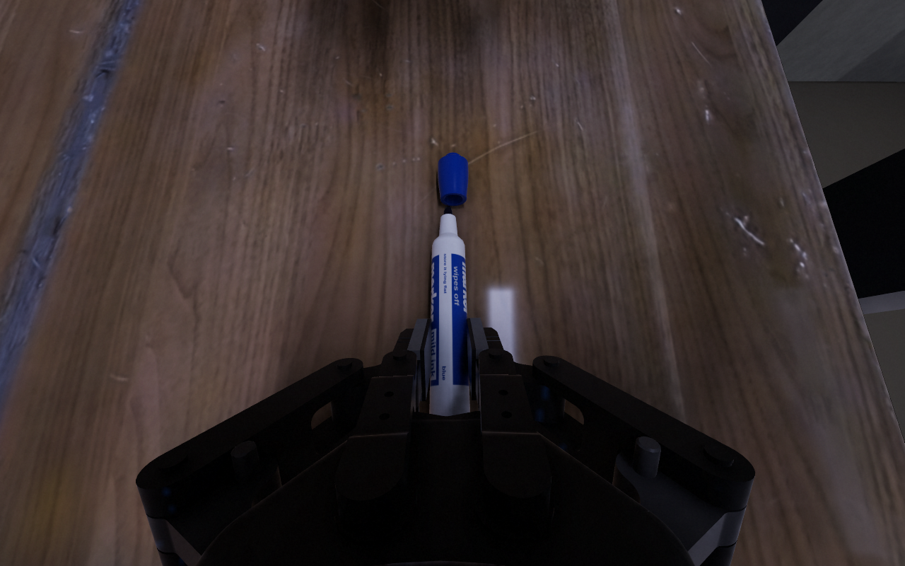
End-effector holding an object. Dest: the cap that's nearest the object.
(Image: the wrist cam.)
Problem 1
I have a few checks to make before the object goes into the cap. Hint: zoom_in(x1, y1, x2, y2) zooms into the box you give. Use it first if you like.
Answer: zoom_in(400, 150, 500, 250)
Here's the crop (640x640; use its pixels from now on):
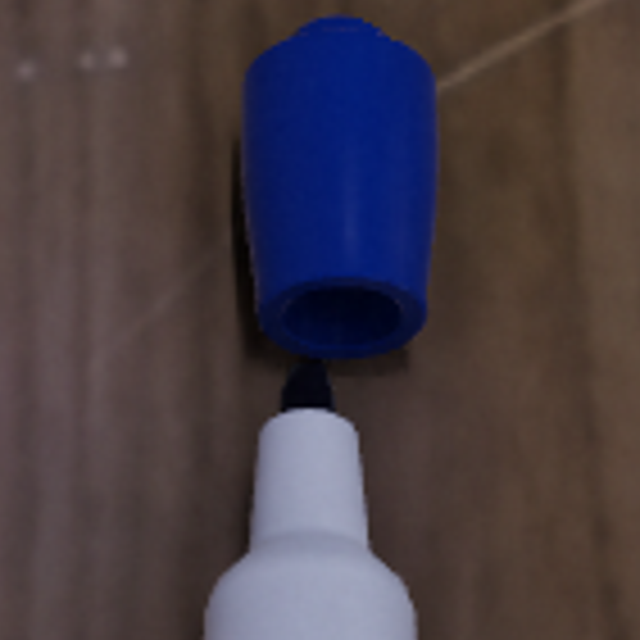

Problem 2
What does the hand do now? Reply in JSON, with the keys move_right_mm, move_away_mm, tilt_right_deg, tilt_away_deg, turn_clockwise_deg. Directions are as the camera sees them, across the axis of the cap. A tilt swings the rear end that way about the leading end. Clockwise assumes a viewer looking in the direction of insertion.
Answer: {"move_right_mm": 3.7, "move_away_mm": -3.3, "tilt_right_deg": 0, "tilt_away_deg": 7, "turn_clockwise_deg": 0}
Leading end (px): [301, 359]
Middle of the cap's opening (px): [342, 319]
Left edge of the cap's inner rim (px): [282, 320]
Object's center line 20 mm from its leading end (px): [302, 550]
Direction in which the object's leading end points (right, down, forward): [-0.01, -0.92, 0.38]
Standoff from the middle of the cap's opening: 0.21 cm
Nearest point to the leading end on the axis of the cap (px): [342, 340]
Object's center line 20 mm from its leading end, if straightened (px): [303, 563]
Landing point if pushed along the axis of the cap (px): [301, 338]
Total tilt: 7°
